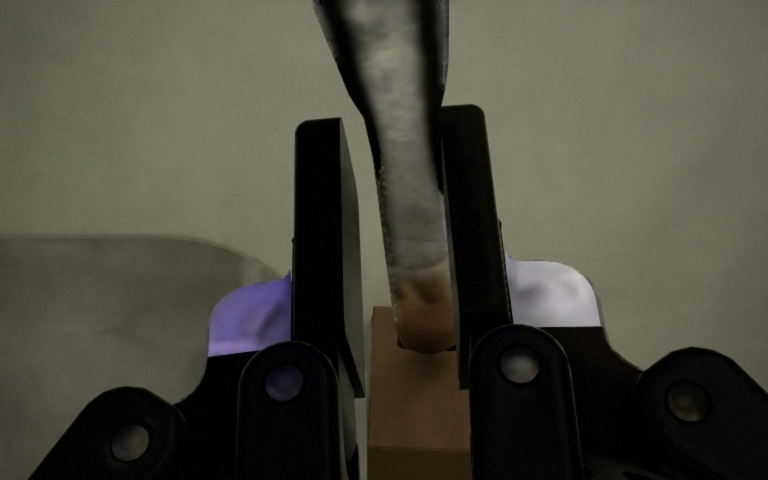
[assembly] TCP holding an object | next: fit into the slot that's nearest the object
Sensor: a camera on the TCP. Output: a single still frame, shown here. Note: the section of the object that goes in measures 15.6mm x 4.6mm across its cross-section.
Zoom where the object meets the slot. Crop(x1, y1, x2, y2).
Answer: crop(310, 150, 600, 440)
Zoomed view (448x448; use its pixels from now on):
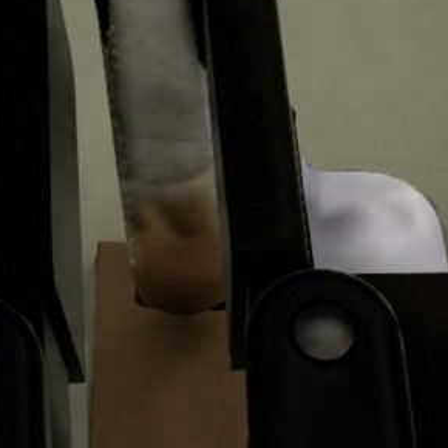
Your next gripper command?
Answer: Swing the object's rear end 4° right and 14° to the far side, pivoting on its leading end. Roll it 5° clockwise, as seen from its rear end. Move the object 0.45 cm to the far side. Then guide it straight in.
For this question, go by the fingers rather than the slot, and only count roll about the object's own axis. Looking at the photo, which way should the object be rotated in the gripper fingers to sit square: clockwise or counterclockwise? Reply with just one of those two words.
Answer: clockwise
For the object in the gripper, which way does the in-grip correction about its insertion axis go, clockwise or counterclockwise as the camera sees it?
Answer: clockwise
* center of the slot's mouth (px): [186, 293]
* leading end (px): [188, 306]
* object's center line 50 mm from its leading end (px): [172, 188]
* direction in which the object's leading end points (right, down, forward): [0.09, 0.42, 0.91]
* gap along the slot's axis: 0.35 cm
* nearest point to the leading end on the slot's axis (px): [187, 282]
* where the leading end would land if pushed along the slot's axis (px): [187, 317]
